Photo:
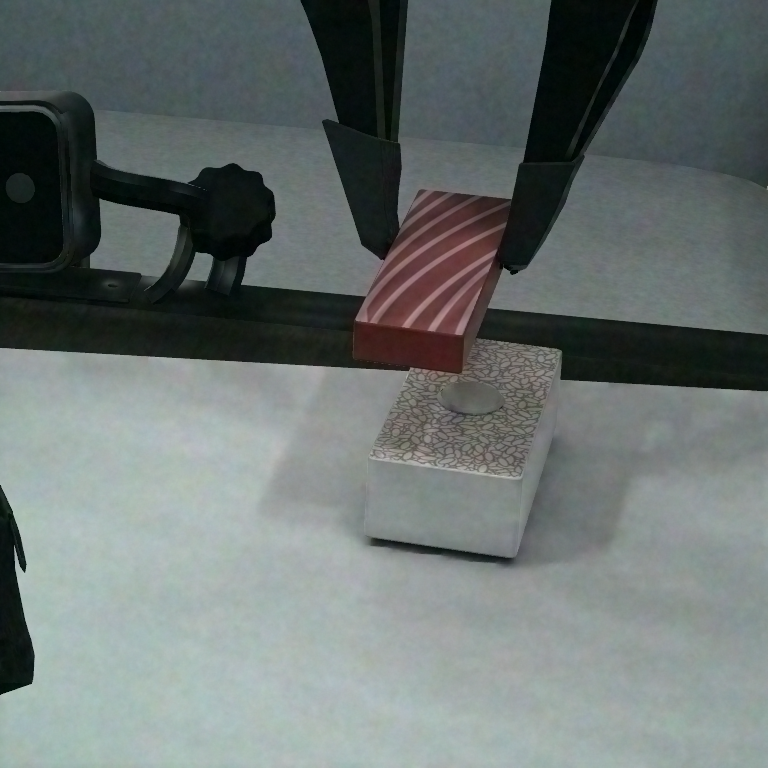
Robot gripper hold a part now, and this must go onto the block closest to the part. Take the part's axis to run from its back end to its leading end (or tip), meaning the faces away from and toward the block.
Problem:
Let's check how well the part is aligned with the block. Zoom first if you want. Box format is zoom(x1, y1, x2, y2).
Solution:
zoom(320, 150, 620, 450)
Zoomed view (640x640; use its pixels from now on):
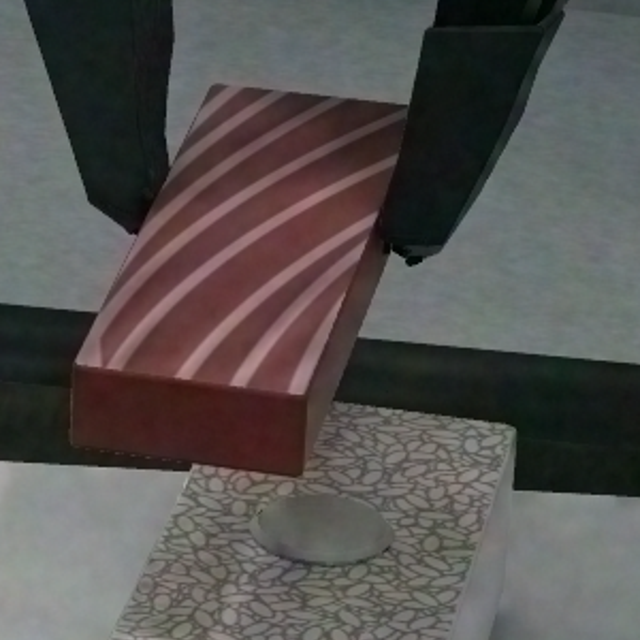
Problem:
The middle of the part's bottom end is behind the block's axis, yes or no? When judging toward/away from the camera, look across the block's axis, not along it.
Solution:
no
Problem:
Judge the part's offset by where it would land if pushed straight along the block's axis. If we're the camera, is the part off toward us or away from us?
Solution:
toward us
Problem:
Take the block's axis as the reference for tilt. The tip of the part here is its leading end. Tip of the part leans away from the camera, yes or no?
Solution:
Yes
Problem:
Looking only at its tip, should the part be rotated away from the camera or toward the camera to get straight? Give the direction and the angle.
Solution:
Toward the camera, 2°
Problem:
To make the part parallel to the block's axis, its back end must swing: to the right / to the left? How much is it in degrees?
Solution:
1° right
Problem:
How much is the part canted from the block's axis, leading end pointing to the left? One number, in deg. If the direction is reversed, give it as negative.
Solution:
-1
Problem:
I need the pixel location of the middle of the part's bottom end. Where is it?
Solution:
[251, 311]
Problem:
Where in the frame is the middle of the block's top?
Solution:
[322, 523]
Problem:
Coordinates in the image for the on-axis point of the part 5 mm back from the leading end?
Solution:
[253, 269]
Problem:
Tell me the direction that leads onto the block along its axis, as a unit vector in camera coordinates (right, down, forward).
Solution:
[-0.05, 0.90, 0.43]
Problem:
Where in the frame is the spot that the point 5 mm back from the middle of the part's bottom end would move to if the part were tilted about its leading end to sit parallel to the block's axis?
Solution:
[253, 268]
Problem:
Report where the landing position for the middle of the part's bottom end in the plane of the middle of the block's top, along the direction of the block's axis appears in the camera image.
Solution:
[237, 526]
